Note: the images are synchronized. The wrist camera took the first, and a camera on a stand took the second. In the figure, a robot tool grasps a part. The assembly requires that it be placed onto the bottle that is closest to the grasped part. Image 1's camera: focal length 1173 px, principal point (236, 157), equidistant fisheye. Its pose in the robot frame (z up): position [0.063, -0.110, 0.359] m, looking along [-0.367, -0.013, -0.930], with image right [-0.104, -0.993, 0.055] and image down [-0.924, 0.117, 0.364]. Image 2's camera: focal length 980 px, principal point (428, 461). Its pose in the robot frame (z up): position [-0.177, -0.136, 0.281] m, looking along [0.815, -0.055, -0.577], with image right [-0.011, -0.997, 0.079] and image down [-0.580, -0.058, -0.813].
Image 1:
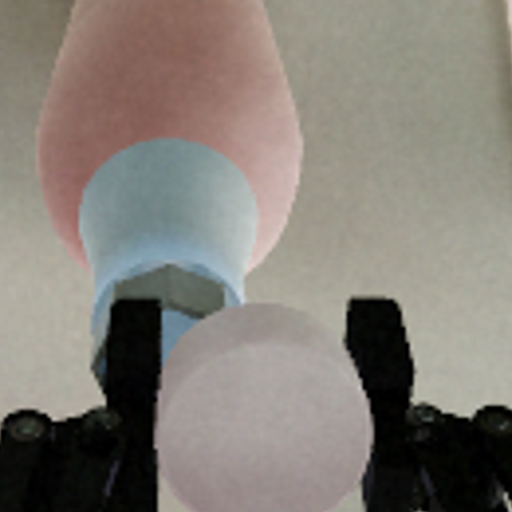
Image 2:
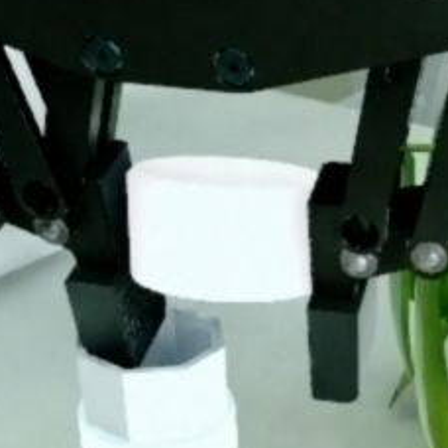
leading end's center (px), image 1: (258, 398)
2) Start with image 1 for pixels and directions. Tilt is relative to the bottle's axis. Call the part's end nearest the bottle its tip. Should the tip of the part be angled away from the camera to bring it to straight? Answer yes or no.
no
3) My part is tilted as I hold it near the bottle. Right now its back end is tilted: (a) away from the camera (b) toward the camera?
b
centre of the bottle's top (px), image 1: (168, 369)
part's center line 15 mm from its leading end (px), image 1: (264, 439)
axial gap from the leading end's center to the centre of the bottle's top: 11.6 mm
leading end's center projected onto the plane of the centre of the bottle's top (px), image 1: (252, 358)
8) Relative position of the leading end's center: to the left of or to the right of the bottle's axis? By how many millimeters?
right, 13.3 mm
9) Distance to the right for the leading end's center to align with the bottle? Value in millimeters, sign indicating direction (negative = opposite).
-13.3
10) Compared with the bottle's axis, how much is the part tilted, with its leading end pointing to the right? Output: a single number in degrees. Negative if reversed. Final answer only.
0
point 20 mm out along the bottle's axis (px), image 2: (139, 219)
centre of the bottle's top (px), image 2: (150, 336)
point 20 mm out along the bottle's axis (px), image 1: (169, 443)
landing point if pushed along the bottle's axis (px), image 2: (232, 340)
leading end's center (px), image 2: (230, 275)
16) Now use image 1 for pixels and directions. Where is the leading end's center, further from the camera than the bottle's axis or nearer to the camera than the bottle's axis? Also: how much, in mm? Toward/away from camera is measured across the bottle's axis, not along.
nearer, 1.2 mm
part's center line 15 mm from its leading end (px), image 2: (230, 177)
